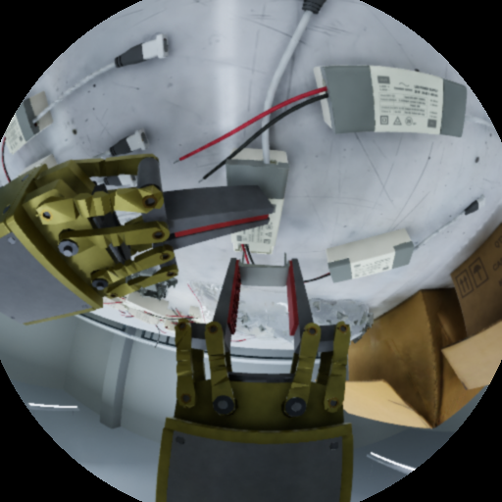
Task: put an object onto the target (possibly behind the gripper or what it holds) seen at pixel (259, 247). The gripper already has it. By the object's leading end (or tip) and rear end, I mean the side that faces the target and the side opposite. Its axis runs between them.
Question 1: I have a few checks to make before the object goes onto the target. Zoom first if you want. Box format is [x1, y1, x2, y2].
[220, 220, 320, 320]
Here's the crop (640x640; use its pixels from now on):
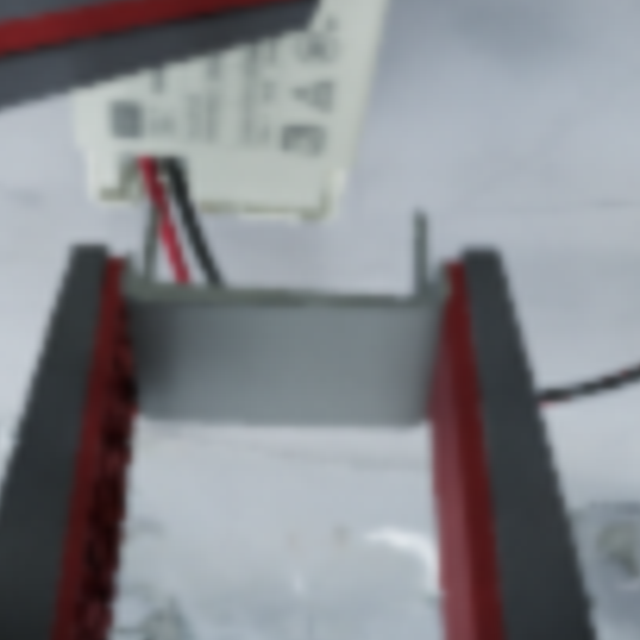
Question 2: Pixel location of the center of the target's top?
[256, 180]
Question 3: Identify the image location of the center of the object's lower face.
[286, 265]
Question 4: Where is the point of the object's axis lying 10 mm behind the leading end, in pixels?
[284, 321]
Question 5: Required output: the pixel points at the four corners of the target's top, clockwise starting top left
[188, 148], [330, 159], [321, 211], [187, 201]
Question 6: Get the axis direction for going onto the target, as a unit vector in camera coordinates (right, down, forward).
[0.08, -0.81, 0.59]
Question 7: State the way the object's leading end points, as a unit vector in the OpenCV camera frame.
[0.08, -0.69, 0.72]
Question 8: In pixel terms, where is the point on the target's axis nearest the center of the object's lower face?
[250, 276]
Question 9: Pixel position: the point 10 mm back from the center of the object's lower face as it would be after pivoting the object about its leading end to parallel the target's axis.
[283, 329]
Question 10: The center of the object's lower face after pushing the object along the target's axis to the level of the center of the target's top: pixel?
[291, 168]
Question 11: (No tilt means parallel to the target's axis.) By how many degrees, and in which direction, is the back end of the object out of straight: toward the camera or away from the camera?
10°, toward the camera
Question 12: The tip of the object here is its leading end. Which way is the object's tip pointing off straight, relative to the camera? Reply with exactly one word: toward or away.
away
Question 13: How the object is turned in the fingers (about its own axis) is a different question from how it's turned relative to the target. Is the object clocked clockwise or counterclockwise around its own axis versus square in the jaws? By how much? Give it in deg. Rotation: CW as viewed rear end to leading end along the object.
0 degrees
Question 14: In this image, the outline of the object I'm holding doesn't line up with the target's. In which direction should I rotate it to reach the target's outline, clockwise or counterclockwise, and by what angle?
Clockwise, 4°.
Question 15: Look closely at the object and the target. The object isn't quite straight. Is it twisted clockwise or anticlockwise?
anticlockwise
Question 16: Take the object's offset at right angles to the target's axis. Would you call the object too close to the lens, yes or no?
Yes
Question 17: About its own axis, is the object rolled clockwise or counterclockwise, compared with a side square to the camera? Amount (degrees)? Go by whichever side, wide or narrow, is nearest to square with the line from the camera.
1 degree counterclockwise
